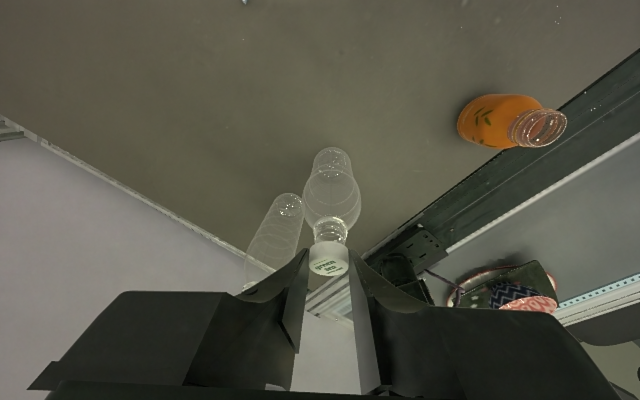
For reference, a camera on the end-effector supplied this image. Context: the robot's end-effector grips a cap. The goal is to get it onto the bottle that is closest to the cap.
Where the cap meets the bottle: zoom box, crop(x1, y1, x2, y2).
crop(290, 190, 390, 290)
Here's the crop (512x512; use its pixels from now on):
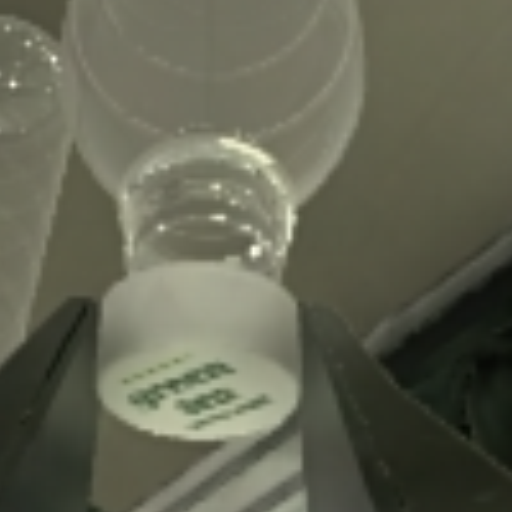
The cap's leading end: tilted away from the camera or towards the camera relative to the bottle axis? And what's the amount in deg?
towards, 15 degrees
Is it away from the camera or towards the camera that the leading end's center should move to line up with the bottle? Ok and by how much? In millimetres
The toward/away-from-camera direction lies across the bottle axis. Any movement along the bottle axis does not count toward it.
away, 2.2 mm
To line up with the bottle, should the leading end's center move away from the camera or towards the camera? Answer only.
away
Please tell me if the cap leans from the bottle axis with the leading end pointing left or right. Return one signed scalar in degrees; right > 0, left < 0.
-1
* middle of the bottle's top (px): (205, 274)
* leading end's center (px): (199, 318)
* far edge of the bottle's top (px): (203, 329)
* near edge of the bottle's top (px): (206, 213)
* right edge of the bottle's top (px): (281, 277)
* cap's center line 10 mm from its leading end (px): (198, 379)
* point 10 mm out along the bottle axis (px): (203, 318)
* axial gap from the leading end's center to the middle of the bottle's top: 12.3 mm
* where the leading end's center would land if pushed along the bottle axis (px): (200, 263)
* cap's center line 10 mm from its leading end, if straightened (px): (197, 369)
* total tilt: 15 degrees
